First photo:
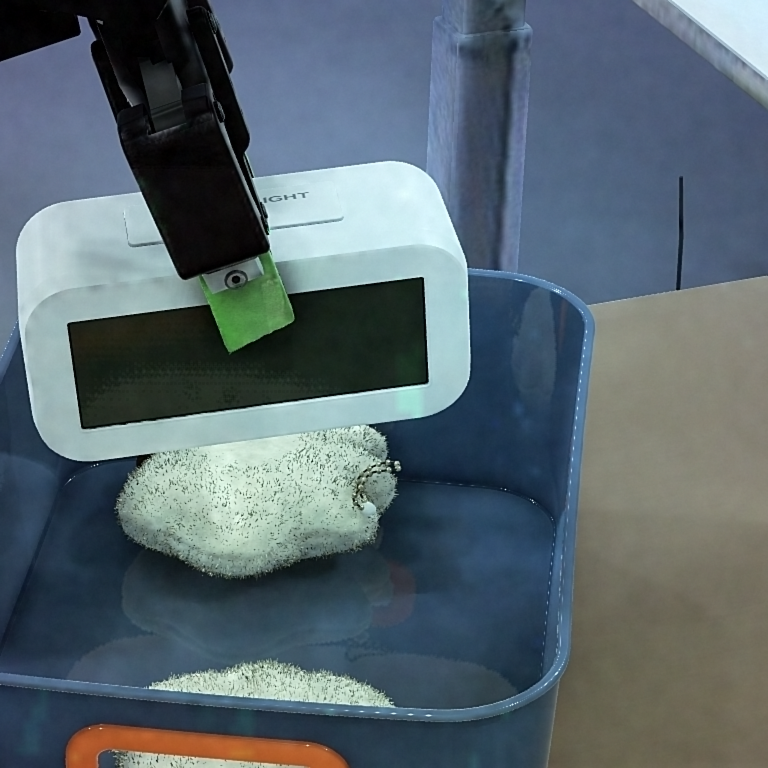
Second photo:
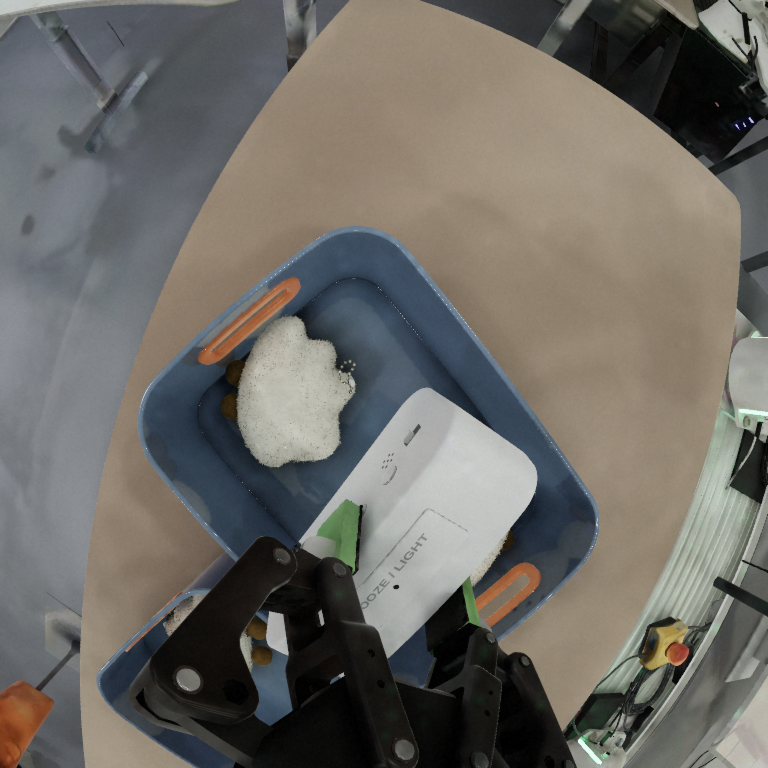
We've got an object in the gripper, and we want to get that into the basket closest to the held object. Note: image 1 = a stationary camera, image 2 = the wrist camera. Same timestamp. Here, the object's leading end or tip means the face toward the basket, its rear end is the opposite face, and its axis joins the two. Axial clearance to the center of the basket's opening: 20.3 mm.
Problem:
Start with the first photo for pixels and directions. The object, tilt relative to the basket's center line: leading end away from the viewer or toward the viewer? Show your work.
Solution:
If it were straight, the object would be seen about 61° from end-on
It's seen about 53° from end-on
Its rear end leans 61 - 53 = 8° toward the viewer, so its leading end points away from the viewer
So: Away
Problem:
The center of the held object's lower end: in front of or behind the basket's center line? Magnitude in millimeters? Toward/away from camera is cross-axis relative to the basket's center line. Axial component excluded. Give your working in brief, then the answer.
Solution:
The first photo: leading end at [250, 399], basket at [273, 460]
The second photo: leading end at [375, 507], basket at [386, 491]
Let g be the gap along the axis, d the offset away from the first photo's camera, and s the offset to the right in the first photo
s ≈ -7.5 mm
In the first photo it looks 19.4 mm out along the axis: 0.86 g + 0.51 d = 19.4
In the second photo it looks 5.6 mm out along the axis: 0.29 g - 0.87 d - 0.4 s = 5.6
Solving: g = 20.3 mm, d = 3.8 mm
So: 3.8 mm behind
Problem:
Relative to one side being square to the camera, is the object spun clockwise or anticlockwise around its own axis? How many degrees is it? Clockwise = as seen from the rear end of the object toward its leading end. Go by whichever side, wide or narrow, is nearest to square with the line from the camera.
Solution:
4 deg anticlockwise
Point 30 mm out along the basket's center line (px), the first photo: [274, 379]
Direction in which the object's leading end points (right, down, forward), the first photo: [0.05, 0.80, 0.60]
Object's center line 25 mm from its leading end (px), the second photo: [382, 530]
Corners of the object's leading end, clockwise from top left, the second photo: [407, 396], [472, 444], [349, 594], [282, 560]
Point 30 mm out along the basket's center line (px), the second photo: [392, 506]
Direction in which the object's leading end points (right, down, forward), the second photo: [-0.15, -0.16, 0.98]
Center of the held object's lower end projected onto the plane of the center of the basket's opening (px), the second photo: [372, 496]
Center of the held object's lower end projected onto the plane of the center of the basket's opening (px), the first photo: [250, 454]
